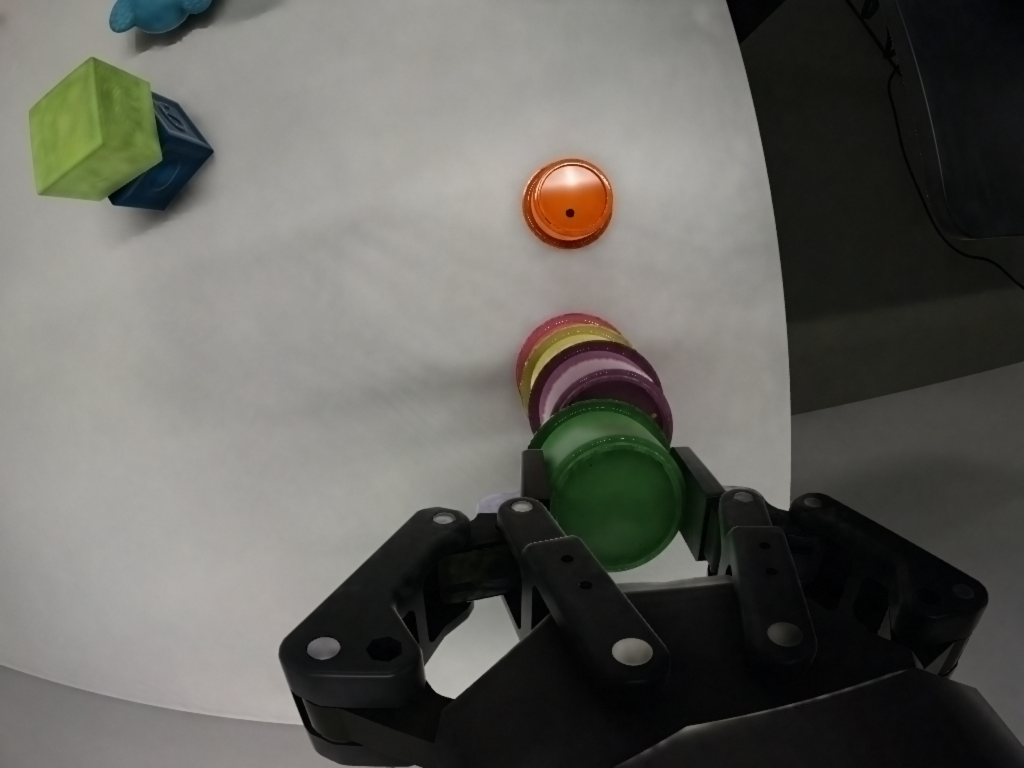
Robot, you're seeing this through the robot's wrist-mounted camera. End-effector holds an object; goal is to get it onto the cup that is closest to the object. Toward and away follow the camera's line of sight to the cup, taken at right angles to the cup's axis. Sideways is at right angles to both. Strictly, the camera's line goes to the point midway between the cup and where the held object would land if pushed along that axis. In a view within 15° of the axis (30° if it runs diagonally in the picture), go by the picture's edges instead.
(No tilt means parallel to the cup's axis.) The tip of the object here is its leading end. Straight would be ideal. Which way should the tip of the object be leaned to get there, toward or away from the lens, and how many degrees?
Toward the lens, 5°

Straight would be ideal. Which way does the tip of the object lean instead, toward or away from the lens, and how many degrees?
Away from the lens, 5°

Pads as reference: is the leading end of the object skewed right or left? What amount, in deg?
0°

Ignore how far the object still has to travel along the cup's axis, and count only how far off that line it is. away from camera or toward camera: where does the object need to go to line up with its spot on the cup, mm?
toward camera, 9 mm

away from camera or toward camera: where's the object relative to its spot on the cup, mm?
away from camera, 9 mm

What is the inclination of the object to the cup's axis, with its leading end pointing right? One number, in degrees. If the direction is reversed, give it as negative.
-3

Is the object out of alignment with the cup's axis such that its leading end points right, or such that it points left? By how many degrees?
3° left
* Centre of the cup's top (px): (612, 434)
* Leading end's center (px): (598, 474)
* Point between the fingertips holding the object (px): (604, 473)
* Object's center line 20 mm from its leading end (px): (608, 492)
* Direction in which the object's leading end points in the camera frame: [0.00, -0.11, 0.99]
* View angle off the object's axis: 19°
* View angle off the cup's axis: 20°
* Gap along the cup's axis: 6 mm
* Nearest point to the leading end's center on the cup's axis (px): (615, 439)
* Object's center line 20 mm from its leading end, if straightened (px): (607, 497)
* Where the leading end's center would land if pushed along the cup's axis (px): (596, 468)
